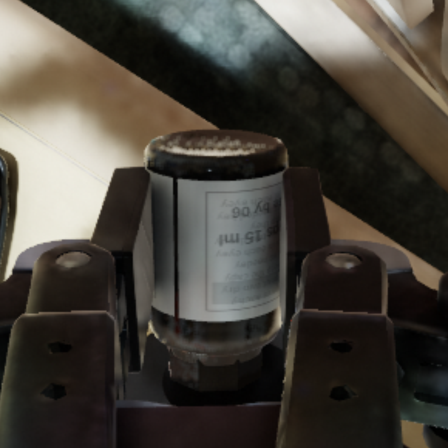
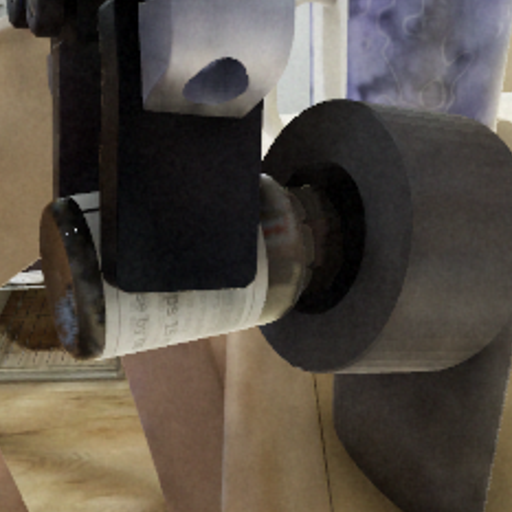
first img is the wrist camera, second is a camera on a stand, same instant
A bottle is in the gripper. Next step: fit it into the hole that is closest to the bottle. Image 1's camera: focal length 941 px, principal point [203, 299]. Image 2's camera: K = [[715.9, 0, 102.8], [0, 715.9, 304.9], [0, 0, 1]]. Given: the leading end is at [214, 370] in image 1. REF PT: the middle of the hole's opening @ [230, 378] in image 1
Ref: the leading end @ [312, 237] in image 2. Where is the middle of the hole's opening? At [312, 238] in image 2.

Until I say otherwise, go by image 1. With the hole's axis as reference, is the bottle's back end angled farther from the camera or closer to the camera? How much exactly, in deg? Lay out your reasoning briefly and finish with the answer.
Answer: If it were straight, the bottle would be seen about 52° from end-on
It's seen about 64° from end-on
Its back end leans 64 - 52 = 12° farther from the camera, so its leading end points closer to the camera
Answer: 12° farther
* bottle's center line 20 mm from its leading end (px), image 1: [215, 276]
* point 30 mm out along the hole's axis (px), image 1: [223, 250]
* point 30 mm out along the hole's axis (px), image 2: [160, 229]
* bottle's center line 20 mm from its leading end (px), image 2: [207, 256]
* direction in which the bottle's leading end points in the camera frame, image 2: [0.95, -0.18, 0.26]
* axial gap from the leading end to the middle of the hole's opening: 2.4 mm
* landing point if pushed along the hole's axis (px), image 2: [323, 238]
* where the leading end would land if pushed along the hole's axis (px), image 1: [215, 379]

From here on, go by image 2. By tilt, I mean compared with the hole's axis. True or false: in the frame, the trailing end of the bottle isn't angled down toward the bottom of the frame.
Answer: False

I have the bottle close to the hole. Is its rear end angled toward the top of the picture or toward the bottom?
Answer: Bottom

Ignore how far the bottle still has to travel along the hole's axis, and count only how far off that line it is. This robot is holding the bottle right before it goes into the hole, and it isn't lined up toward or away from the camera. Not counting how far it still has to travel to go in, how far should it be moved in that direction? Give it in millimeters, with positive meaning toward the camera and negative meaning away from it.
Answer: -3.1 mm
